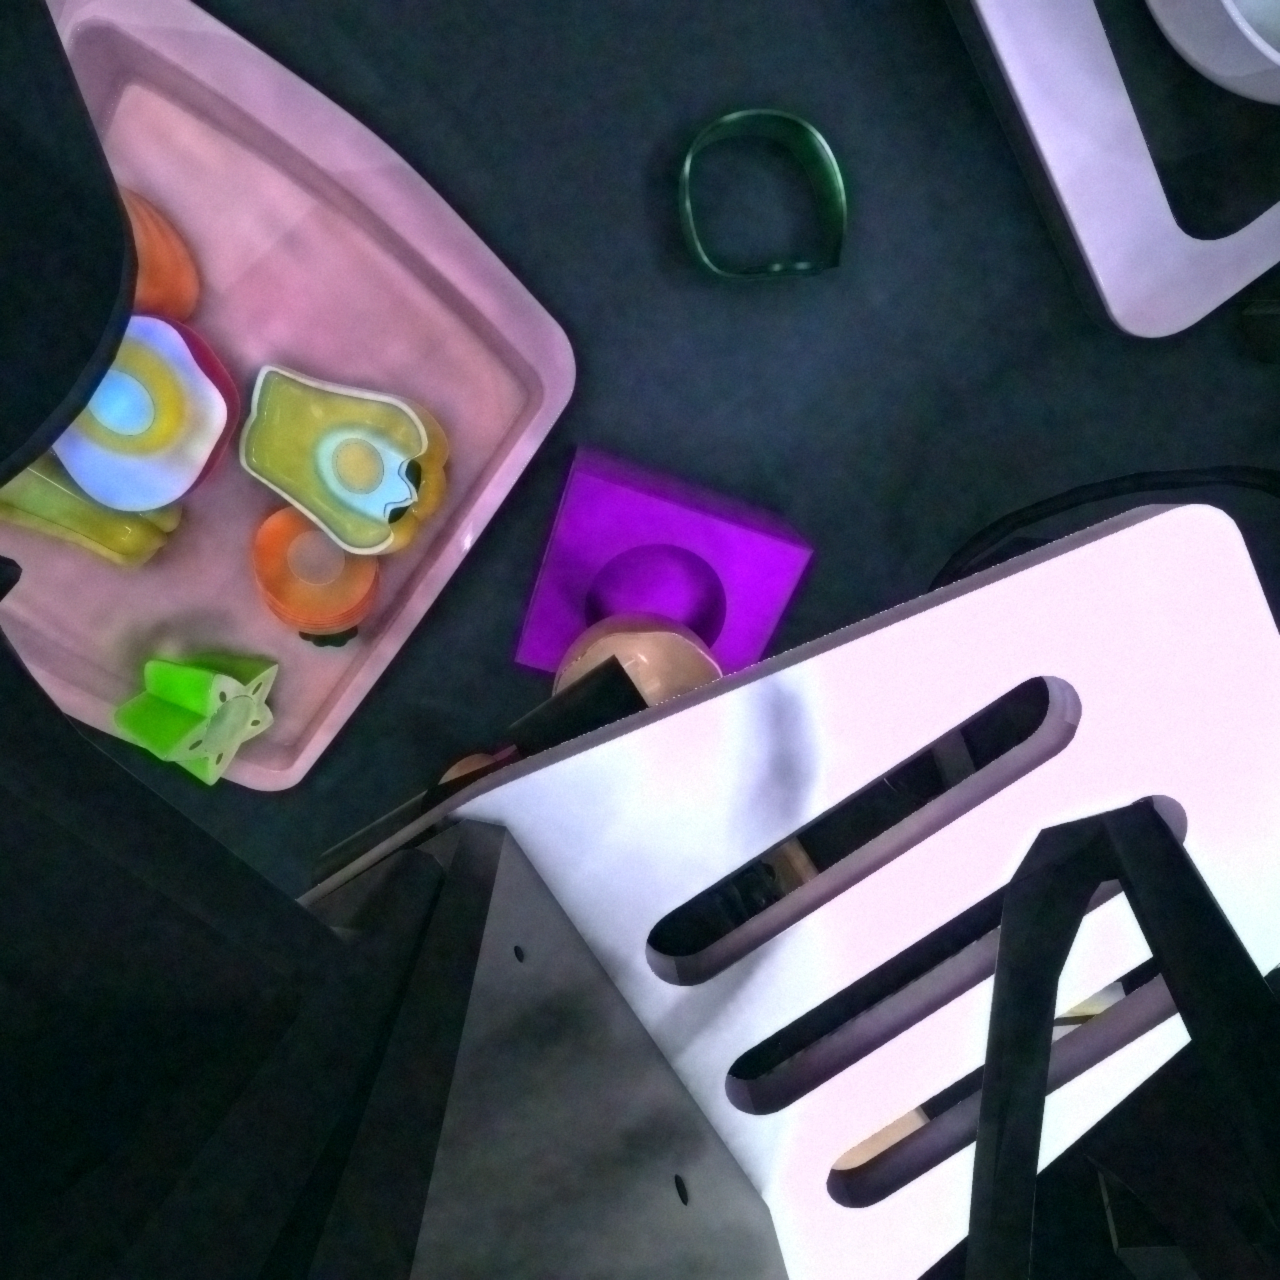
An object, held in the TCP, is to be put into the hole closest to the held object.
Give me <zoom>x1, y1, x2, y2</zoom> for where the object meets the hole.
<zoom>460, 390, 830, 760</zoom>
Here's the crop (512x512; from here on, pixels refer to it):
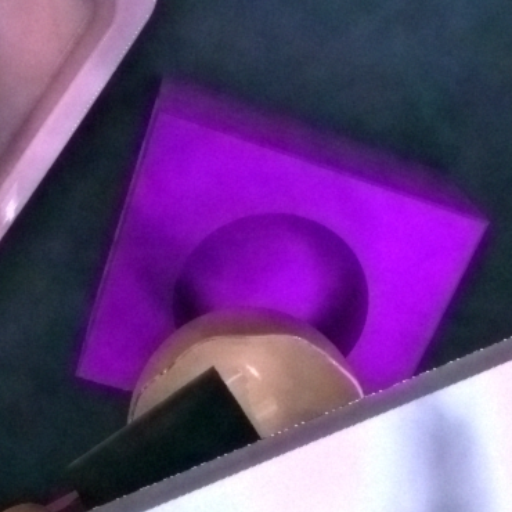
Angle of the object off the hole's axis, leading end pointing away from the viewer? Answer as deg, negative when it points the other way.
-1.3
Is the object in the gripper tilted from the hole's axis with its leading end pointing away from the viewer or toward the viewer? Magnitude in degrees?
toward, 1.3°
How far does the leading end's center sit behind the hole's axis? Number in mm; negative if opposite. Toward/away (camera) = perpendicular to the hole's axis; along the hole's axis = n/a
+4.6
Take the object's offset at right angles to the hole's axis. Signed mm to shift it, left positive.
-8.6 mm
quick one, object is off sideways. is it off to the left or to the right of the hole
to the left
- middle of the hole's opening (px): (271, 307)
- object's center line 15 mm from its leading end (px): (244, 401)
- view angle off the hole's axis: 24.9°
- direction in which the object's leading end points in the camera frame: [-0.08, -0.47, 0.88]
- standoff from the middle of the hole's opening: 16.5 mm
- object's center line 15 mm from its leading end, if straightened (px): (241, 400)
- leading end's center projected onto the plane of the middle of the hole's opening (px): (235, 330)
